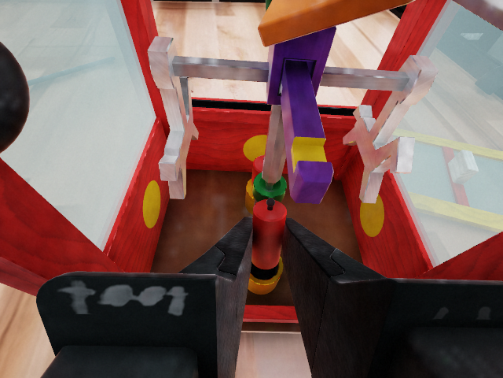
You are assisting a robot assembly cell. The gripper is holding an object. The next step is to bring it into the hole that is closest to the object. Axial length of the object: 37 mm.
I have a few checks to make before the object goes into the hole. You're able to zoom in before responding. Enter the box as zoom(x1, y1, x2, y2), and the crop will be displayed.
zoom(190, 160, 320, 290)
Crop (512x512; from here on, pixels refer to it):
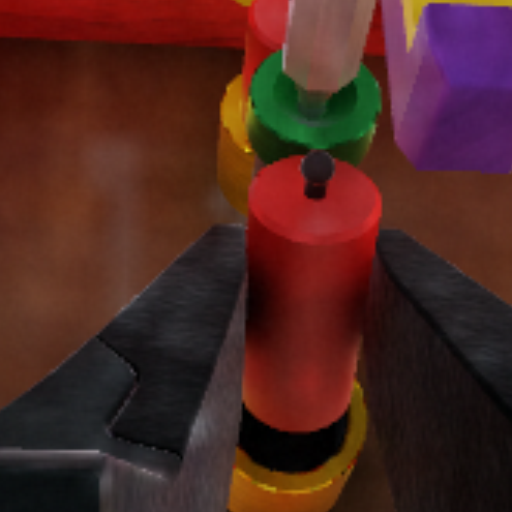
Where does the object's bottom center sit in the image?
[294, 387]
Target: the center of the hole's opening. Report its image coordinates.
[289, 411]
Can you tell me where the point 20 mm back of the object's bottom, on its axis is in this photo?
[306, 273]
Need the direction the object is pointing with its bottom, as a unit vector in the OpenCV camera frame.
[-0.03, 0.80, 0.59]
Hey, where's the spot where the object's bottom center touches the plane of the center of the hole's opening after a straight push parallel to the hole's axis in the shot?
[291, 400]
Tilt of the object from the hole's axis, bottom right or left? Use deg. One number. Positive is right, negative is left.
+6
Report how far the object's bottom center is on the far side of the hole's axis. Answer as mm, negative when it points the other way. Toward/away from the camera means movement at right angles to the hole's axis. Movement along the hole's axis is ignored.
+1.5
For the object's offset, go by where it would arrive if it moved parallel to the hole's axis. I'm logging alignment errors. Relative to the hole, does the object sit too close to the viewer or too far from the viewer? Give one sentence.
It sits too far from the viewer.
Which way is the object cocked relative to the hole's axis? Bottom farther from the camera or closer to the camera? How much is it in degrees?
16° closer
